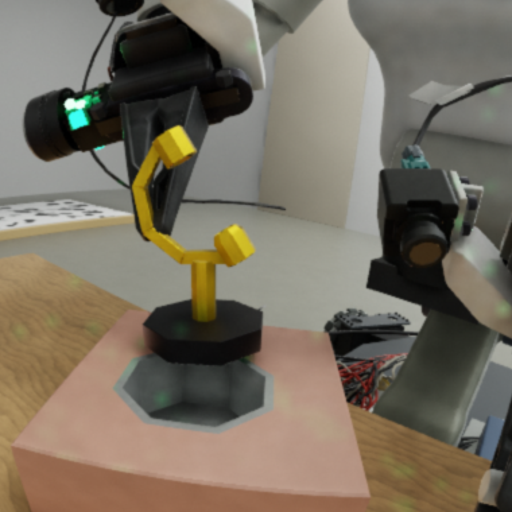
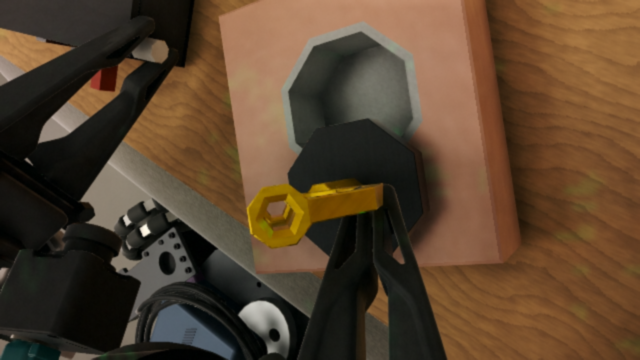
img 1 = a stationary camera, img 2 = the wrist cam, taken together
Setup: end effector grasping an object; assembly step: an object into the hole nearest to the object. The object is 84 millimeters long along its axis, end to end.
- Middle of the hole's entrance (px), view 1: (196, 382)
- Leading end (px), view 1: (205, 340)
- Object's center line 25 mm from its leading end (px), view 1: (203, 280)
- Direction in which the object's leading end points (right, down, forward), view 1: [-0.04, 0.94, 0.34]
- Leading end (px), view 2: (361, 189)
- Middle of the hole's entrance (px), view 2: (346, 104)
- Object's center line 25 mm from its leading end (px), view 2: (332, 196)
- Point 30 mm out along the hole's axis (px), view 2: (300, 98)
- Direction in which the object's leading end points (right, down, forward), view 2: [0.43, -0.07, 0.90]
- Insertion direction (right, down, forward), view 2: [0.51, -0.07, 0.86]
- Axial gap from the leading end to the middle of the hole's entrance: 1.8 mm
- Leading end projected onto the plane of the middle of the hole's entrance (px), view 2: (364, 189)
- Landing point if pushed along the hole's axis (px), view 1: (204, 344)

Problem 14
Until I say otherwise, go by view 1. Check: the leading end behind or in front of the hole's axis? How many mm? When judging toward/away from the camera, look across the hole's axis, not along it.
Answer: Behind, 30.5 mm

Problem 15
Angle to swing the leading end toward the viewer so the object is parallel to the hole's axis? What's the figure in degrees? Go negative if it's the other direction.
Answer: -1

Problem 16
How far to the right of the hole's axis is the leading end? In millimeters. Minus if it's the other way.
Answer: 2.5

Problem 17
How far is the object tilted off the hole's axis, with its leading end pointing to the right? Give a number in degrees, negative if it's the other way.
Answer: 5

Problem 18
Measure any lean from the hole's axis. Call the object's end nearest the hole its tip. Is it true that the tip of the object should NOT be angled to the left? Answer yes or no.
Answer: no

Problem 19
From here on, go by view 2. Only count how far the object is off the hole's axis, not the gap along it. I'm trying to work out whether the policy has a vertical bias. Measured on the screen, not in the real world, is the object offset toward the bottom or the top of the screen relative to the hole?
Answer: Bottom

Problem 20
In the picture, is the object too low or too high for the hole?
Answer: It's too low in the picture.
